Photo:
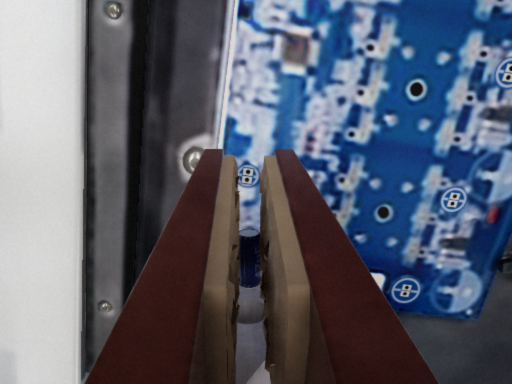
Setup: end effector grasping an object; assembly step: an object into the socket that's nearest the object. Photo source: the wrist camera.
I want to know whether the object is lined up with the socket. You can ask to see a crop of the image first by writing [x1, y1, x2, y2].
[190, 200, 360, 370]
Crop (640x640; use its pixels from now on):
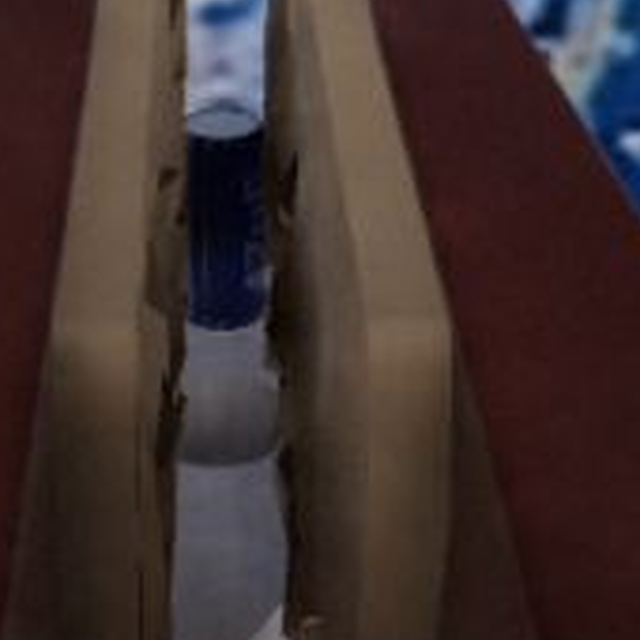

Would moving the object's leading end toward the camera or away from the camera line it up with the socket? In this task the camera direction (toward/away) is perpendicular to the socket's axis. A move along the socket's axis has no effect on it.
Away

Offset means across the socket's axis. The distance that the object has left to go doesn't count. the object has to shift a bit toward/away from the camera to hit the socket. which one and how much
away, 4.3 mm

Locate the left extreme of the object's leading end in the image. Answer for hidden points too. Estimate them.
[175, 314]

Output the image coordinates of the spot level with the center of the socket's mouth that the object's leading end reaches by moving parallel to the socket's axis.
[220, 465]

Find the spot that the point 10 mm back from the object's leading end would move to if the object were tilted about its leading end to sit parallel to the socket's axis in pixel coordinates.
[224, 143]

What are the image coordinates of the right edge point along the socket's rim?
[294, 418]

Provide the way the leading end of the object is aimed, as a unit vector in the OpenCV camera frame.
[0.00, 0.96, 0.28]

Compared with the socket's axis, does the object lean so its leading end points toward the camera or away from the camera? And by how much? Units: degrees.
2° toward

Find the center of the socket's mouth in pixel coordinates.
[218, 418]

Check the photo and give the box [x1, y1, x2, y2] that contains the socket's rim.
[142, 374, 293, 467]

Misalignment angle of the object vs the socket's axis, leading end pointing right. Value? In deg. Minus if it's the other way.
+1

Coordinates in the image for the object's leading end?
[222, 314]

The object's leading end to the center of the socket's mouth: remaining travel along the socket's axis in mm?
9.6 mm
